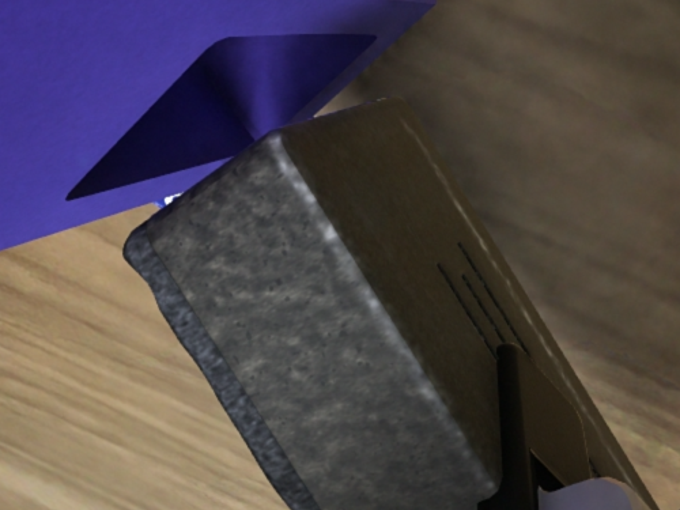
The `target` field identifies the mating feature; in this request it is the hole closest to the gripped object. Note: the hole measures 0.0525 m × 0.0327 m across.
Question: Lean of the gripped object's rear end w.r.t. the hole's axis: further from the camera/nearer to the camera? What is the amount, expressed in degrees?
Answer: 4° further

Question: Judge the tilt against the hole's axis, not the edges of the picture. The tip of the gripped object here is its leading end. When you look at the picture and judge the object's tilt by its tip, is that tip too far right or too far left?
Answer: The tip is too far right.

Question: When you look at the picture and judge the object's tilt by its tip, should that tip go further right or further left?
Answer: The tip should go further left.

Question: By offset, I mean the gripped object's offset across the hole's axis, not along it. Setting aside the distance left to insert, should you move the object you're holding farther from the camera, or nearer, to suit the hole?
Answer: Nearer

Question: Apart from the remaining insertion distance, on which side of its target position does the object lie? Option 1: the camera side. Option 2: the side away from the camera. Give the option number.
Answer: 2

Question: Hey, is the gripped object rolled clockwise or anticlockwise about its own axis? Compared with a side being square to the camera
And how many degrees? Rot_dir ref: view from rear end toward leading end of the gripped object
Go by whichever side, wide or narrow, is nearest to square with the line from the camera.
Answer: 28° anticlockwise

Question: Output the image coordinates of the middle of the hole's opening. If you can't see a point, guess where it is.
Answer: (243, 106)

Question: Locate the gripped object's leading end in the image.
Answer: (275, 154)

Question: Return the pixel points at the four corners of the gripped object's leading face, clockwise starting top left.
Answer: (112, 239), (273, 123), (400, 89), (277, 174)

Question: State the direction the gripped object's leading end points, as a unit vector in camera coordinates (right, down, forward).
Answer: [-0.53, -0.85, -0.04]

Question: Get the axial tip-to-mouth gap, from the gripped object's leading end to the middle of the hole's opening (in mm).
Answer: 7.6

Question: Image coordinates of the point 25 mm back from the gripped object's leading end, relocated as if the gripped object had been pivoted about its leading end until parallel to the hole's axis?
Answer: (374, 283)

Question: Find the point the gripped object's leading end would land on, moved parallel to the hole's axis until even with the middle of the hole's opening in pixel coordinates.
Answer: (245, 115)

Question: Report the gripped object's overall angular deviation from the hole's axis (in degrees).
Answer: 7
